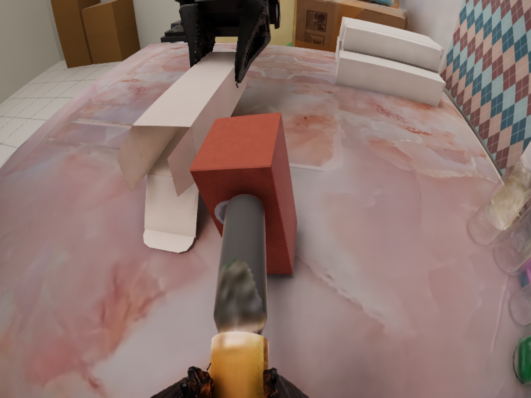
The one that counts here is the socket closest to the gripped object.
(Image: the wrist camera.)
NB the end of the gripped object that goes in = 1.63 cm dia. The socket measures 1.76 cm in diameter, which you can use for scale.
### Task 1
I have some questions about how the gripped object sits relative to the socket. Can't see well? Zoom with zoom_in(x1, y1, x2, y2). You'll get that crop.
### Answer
zoom_in(150, 160, 350, 360)
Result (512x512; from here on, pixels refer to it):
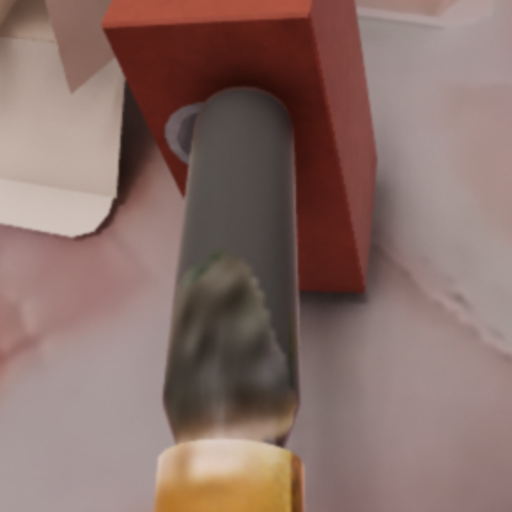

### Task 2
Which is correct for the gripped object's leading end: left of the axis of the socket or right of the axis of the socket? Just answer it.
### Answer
right

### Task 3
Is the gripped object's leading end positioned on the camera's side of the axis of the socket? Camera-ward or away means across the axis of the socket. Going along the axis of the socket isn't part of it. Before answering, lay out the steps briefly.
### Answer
Leading end at (244, 123), socket at (224, 143)
Gap along the axis ≈ 2.5 mm
Pushed straight in, it lands at (246, 112)
Its miss has a component of 36.1 px towards the camera
Scale that way ≈ 3.59 px/mm
Offset = 36.1 / 3.59 = 10.1 mm
=> yes

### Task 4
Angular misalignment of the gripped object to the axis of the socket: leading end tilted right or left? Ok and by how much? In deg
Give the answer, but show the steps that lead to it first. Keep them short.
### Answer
Leading end at (244, 123)
50 mm back along its center line: (230, 397)
If it were straight, that would be at (175, 414)
The difference has a component of 47.2 px right
At about 8.1 px/mm, that's 47.2 / 8.1 = 5.8 mm
Its tail end leans asin(5.8 / 50) = 7° that way, so its leading end points left
=> left, 7°

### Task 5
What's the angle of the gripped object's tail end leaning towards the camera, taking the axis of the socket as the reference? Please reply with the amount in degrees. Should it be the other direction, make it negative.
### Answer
10

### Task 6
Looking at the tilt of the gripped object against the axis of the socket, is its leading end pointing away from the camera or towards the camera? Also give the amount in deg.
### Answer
away, 10°
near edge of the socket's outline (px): (231, 112)
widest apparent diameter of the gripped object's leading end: 97 px
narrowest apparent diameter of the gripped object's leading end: 73 px
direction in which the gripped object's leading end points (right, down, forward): [-0.02, -0.63, 0.78]
